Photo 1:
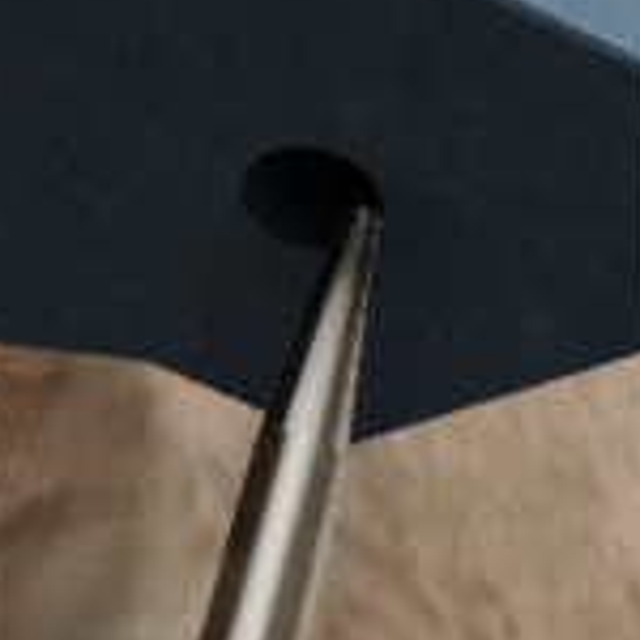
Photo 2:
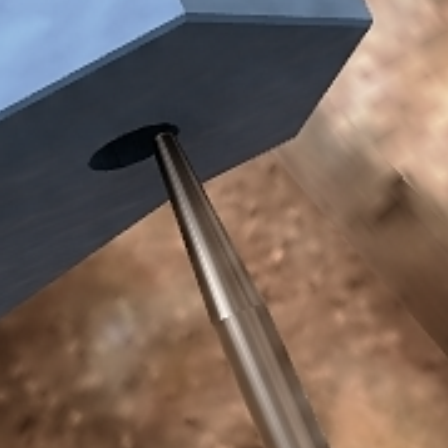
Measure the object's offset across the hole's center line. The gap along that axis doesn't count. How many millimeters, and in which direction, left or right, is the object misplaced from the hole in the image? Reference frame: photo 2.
3.1 mm, right
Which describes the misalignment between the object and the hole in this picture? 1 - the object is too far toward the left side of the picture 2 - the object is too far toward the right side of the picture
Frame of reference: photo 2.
2
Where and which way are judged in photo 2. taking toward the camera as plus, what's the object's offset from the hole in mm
+1.9 mm
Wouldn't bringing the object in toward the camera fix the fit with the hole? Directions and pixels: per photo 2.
No
